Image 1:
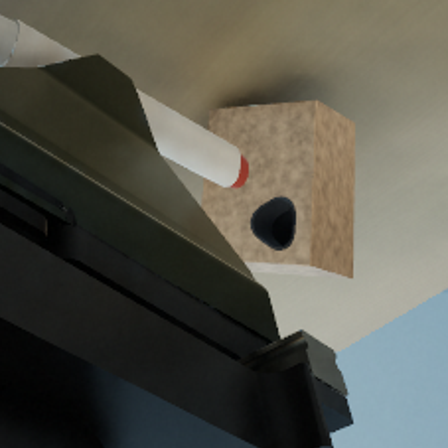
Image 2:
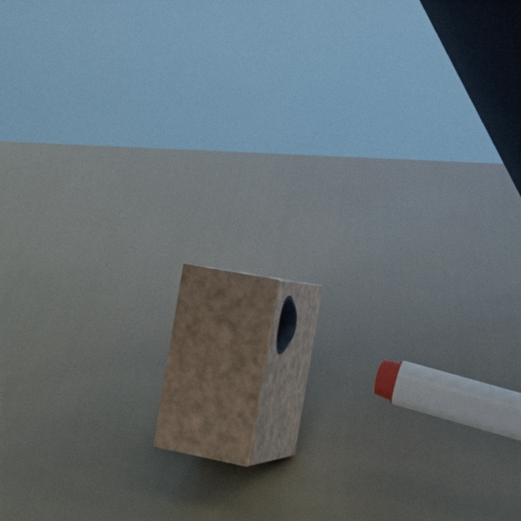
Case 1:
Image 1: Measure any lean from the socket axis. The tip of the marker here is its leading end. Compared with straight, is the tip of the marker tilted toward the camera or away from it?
The tip is tilted 4° toward the camera.
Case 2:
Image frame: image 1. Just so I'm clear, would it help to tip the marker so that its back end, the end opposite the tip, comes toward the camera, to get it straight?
Yes
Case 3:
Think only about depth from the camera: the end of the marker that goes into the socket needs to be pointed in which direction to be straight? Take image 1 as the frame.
Away from the camera
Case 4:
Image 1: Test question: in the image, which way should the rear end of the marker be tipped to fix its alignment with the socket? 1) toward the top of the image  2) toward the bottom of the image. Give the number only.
2
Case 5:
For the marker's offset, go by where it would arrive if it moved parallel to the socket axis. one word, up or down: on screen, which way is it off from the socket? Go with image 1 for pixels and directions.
up
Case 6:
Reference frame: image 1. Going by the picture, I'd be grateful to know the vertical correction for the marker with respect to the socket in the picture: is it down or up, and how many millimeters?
Down, 10.1 mm
